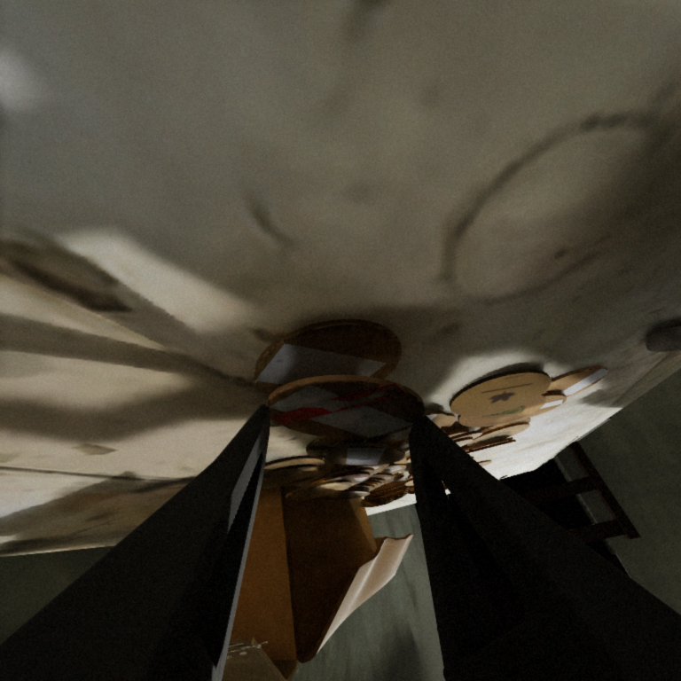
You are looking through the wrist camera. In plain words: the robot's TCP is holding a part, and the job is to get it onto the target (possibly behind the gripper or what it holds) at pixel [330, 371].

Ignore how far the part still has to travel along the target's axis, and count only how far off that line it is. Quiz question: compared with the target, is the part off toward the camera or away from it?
Away from it

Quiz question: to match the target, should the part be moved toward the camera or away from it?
Toward it

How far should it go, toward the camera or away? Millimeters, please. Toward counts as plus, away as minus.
+4 mm

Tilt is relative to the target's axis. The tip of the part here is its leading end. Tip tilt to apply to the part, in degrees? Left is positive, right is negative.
+13°

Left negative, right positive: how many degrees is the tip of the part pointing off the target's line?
13°

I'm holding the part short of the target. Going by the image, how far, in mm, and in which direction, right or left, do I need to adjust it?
2 mm, left

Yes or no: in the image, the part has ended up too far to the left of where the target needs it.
No
